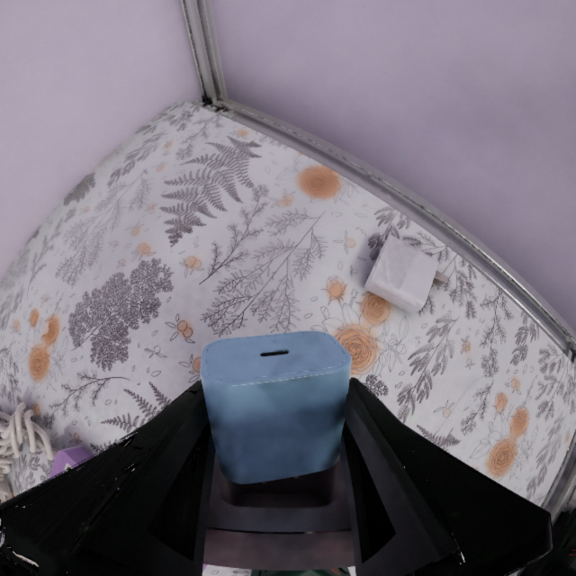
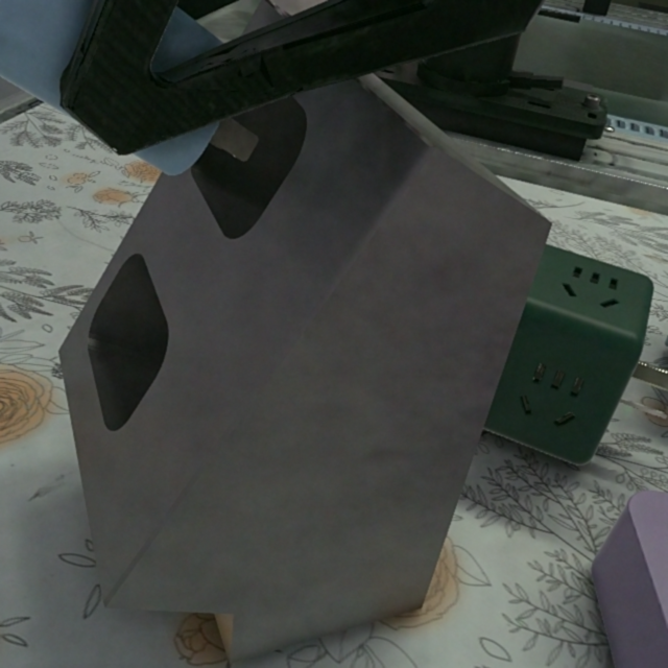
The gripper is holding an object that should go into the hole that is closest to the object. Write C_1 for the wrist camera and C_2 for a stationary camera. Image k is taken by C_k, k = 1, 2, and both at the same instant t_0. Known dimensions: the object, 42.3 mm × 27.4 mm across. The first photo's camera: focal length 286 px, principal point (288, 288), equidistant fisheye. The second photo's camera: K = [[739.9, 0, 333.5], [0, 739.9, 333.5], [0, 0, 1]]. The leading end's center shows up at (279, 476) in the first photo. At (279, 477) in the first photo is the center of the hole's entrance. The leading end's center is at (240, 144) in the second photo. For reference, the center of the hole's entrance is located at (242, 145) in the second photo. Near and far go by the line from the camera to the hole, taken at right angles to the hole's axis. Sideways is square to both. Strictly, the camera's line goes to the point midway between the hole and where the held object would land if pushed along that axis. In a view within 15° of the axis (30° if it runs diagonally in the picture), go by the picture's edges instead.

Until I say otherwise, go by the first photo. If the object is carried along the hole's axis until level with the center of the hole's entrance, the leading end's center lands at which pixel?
(279, 477)

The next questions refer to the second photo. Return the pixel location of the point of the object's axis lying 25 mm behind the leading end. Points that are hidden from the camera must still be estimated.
(145, 81)

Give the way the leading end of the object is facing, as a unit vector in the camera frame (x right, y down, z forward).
[0.68, 0.35, 0.64]

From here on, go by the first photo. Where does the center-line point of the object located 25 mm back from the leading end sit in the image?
(277, 433)

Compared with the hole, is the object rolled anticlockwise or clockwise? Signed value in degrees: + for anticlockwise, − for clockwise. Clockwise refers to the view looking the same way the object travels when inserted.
14

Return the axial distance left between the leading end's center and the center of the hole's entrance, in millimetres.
0.6

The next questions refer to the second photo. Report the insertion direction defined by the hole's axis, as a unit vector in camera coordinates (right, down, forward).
[0.74, 0.27, 0.62]

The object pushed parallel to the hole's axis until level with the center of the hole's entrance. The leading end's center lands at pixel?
(242, 145)

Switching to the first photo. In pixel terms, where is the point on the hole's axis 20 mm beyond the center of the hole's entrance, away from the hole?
(277, 441)

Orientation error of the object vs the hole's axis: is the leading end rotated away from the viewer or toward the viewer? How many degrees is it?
6° away

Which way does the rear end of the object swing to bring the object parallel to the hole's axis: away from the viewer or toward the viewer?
Away

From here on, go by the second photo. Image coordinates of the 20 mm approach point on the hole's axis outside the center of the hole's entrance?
(164, 104)

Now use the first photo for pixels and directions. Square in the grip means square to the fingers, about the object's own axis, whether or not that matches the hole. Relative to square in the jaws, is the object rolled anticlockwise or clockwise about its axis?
Anticlockwise
